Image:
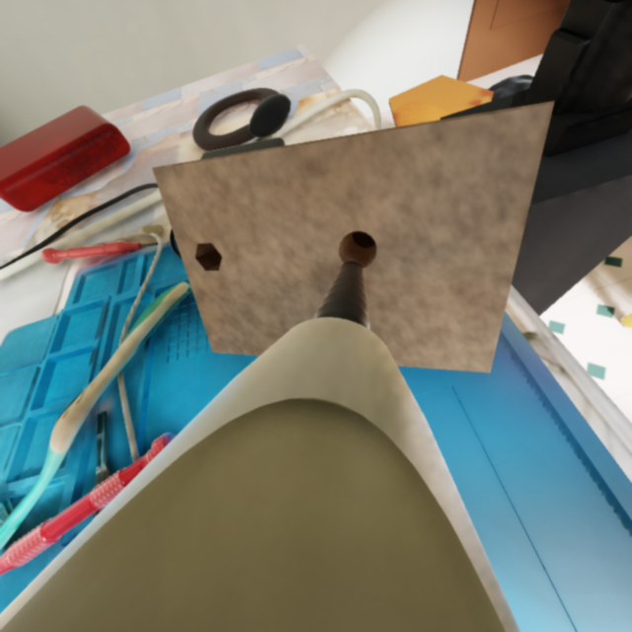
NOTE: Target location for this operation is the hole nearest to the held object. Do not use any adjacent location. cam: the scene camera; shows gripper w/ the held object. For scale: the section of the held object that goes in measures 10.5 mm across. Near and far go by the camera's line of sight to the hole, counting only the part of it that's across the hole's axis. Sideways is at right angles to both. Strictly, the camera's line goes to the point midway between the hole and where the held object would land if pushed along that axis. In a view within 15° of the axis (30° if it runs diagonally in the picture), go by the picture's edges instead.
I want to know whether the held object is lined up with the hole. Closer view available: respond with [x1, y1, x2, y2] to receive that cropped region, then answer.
[230, 200, 390, 360]
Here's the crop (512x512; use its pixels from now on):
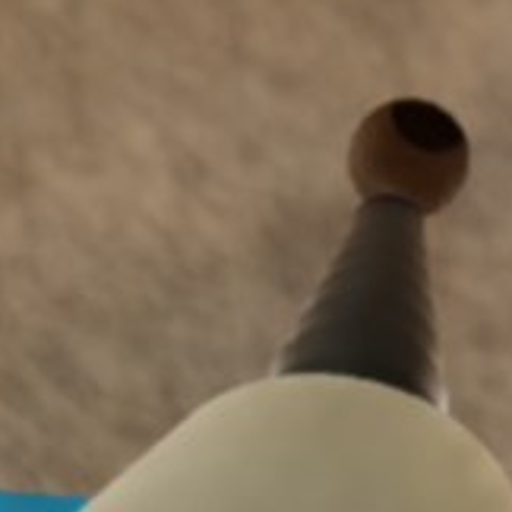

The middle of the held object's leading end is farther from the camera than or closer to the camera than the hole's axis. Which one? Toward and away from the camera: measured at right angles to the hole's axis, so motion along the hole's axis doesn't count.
Farther

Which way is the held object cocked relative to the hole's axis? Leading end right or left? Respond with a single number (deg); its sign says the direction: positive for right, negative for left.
-5

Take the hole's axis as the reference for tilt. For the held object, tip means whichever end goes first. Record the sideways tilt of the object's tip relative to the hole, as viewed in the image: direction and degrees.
Left, 5°

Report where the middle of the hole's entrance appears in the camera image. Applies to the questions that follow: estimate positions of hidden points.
x=407, y=161

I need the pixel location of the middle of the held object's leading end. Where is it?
x=387, y=228

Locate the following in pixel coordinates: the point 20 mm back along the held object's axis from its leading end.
x=368, y=331

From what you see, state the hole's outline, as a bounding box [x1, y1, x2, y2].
[348, 98, 469, 219]

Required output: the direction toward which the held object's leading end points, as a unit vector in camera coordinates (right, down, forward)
[0.18, -0.49, 0.85]

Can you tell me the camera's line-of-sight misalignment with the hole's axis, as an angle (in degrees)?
15

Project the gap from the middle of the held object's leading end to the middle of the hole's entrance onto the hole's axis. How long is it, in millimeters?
Unclear when looking along the axis: probably 3 to 14 mm. A look from the side would settle it.

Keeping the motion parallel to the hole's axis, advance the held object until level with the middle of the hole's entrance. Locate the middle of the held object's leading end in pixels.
x=401, y=199
